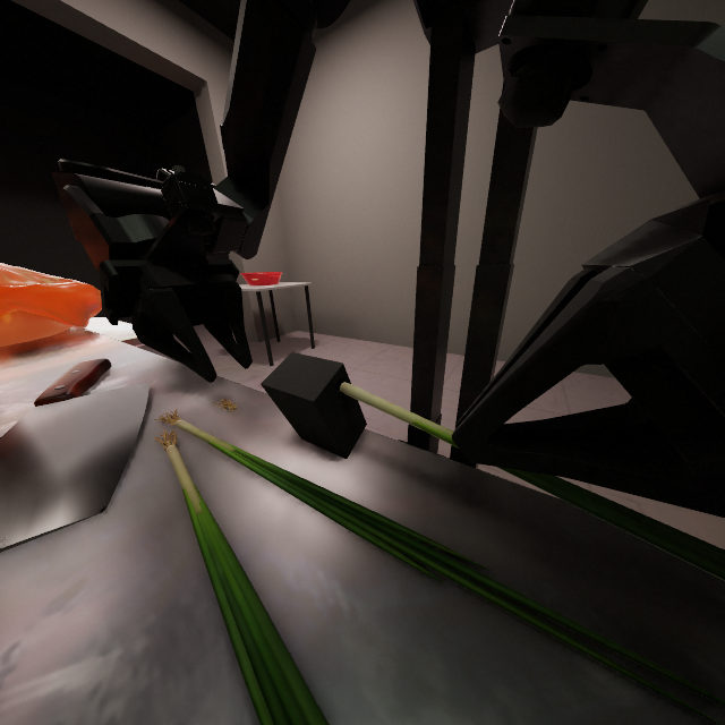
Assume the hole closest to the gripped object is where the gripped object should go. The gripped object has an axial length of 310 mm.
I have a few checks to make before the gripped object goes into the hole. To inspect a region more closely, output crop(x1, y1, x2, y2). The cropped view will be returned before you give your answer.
crop(290, 320, 410, 440)
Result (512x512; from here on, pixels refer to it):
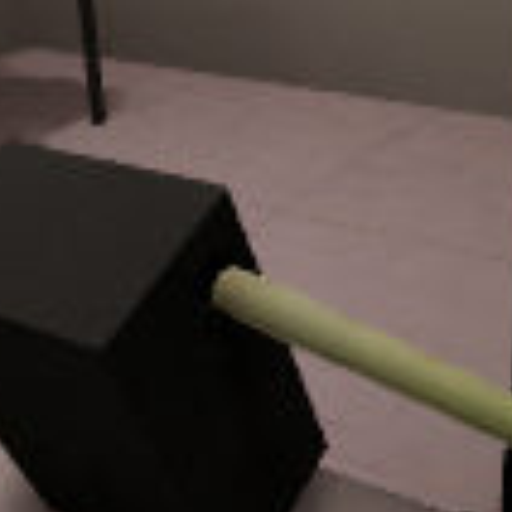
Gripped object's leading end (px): (217, 282)
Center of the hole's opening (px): (215, 282)
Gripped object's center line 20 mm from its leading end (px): (342, 340)
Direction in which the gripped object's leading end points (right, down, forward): [-0.84, -0.34, 0.42]

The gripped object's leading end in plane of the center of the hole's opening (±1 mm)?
Yes
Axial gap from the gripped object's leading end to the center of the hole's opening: 0.2 mm
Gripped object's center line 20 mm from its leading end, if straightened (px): (343, 316)
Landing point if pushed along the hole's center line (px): (215, 282)

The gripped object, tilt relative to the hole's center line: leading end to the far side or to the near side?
Near side

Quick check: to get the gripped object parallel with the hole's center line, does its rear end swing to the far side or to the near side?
Near side

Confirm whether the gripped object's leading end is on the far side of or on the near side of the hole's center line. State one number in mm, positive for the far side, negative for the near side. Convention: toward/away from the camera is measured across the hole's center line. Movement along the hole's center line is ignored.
0.0
